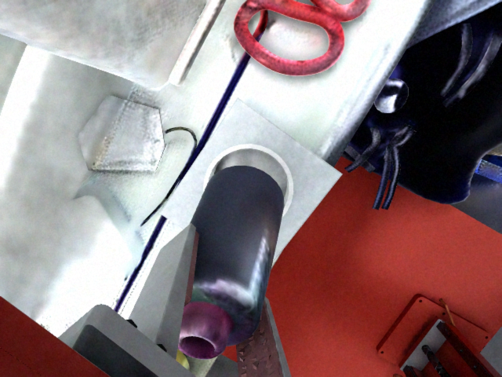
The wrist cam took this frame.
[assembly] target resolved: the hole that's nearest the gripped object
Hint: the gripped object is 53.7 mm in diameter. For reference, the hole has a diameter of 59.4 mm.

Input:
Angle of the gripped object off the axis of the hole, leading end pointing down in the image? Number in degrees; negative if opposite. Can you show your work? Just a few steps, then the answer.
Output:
Leading end at [245, 197]
50 mm back along its center line: [229, 248]
If it were straight, that would be at [238, 218]
The difference has a component of 32.2 px down in the image
At about 1.77 px/mm, that's 32.2 / 1.77 = 18.2 mm
Its rear end leans asin(18.2 / 50) = 21° that way, so its leading end points up in the image
=> -21
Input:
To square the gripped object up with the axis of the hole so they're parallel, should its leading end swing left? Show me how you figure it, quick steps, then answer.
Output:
Leading end at [245, 197]
50 mm back along its center line: [229, 248]
If it were straight, that would be at [238, 218]
The difference has a component of 10.3 px left
At about 1.85 px/mm, that's 10.3 / 1.85 = 5.6 mm
Its rear end leans asin(5.6 / 50) = 6° that way, so its leading end points right
=> Yes
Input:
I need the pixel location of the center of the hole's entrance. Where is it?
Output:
[248, 189]
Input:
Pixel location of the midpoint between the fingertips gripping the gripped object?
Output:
[216, 276]
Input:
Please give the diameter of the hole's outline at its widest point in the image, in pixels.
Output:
81
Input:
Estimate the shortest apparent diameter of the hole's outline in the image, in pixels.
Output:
79
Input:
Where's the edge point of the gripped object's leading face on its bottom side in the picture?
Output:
[247, 227]
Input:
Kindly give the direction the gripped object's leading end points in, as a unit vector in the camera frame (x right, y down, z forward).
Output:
[0.16, -0.53, 0.83]
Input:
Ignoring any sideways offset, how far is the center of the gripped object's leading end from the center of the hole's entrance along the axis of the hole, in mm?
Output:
Hard to tell from nearly end-on: probably 1 to 26 mm. A look from the side would help.
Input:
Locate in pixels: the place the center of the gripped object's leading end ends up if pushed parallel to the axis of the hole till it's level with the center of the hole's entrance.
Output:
[246, 192]
